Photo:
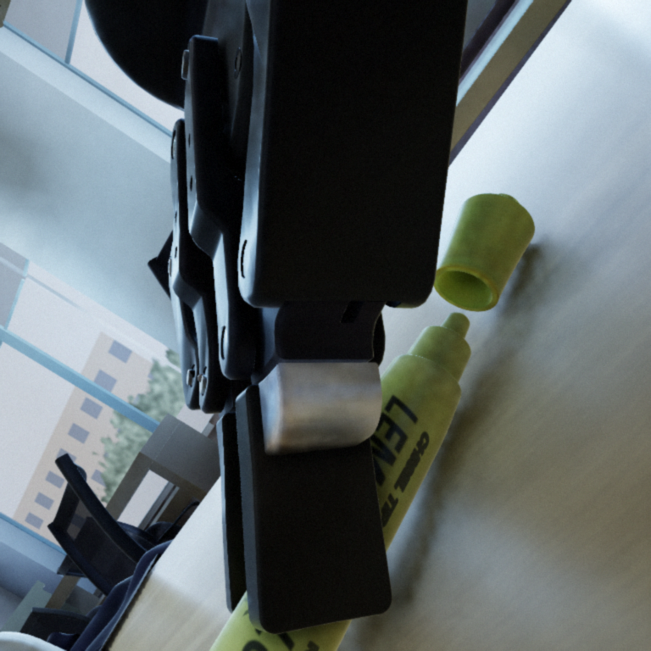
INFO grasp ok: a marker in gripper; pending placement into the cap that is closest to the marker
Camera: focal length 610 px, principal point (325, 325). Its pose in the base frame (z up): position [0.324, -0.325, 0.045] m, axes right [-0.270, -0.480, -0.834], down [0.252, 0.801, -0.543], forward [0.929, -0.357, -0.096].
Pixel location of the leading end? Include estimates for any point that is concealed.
(463, 313)
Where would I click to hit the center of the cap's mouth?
(464, 290)
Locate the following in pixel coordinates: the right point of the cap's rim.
(490, 301)
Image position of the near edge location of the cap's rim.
(471, 274)
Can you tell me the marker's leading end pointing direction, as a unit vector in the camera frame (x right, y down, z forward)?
[0.51, -0.73, 0.46]
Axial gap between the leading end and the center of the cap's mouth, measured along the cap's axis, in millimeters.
5.4 mm
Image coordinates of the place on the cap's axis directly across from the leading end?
(455, 308)
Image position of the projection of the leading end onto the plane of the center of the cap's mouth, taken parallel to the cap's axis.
(471, 295)
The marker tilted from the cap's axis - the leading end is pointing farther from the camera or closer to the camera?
farther
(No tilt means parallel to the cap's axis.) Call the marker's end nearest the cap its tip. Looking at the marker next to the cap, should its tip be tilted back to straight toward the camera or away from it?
Its tip should be tilted back toward the camera.
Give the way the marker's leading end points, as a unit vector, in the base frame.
[0.11, -0.99, -0.08]
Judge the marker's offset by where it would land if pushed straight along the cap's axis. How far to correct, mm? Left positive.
1.9 mm
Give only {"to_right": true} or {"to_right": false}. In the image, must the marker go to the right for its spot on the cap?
{"to_right": false}
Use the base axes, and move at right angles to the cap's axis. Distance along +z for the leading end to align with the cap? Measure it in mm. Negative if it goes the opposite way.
2.1
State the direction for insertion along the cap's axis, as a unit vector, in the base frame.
[0.09, -1.00, 0.00]
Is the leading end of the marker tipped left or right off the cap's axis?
right
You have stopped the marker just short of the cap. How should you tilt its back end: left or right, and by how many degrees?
Right, 3.7°
